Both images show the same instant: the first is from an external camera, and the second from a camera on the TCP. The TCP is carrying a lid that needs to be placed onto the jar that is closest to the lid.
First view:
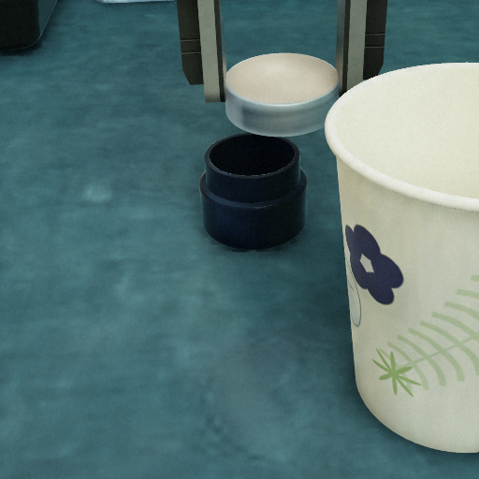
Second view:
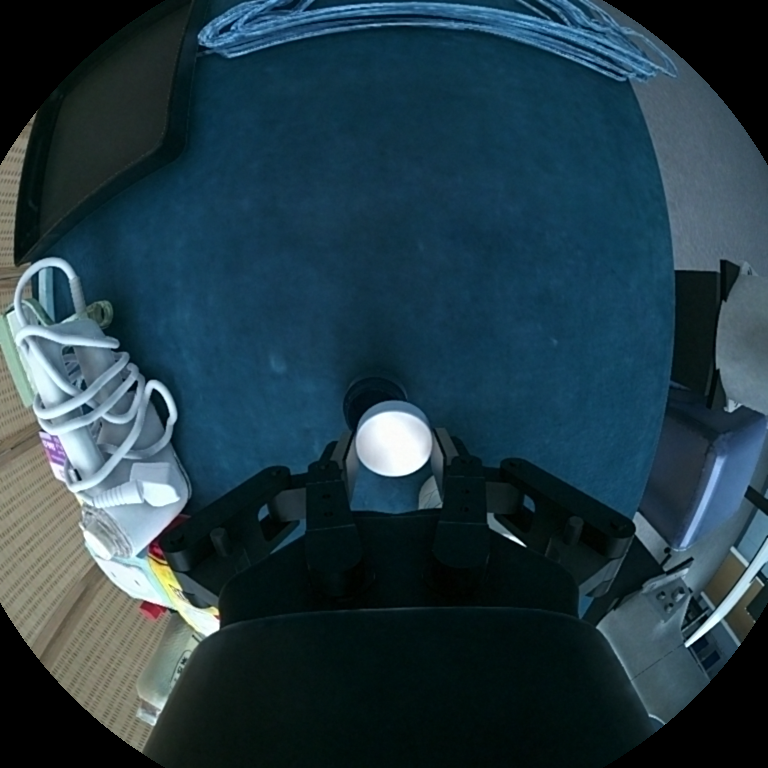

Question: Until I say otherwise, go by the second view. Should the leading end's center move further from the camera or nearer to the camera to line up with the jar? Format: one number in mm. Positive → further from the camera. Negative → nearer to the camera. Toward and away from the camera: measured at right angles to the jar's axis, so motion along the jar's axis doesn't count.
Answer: -2.0

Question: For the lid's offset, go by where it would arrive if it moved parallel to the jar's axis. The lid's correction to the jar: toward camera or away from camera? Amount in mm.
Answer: Toward camera, 2.0 mm.
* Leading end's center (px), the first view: [281, 108]
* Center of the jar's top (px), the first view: [251, 153]
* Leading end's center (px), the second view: [393, 434]
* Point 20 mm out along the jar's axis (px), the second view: [372, 430]

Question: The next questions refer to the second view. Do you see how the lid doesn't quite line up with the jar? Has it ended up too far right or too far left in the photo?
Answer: It's ended up too far right.

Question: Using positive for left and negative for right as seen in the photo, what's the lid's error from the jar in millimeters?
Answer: -11.6 mm
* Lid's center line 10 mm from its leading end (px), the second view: [394, 443]
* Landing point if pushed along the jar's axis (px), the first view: [282, 156]
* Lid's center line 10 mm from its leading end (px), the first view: [281, 82]
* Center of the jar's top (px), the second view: [374, 415]
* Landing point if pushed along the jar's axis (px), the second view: [393, 419]

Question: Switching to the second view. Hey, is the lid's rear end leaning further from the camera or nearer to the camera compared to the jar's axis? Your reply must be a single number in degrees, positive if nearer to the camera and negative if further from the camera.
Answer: -4

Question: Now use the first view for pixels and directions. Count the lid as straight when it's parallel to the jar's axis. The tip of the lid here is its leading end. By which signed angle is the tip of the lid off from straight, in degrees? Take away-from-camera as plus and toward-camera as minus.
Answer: +4°

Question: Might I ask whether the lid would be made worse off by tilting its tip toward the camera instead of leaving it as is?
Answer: No
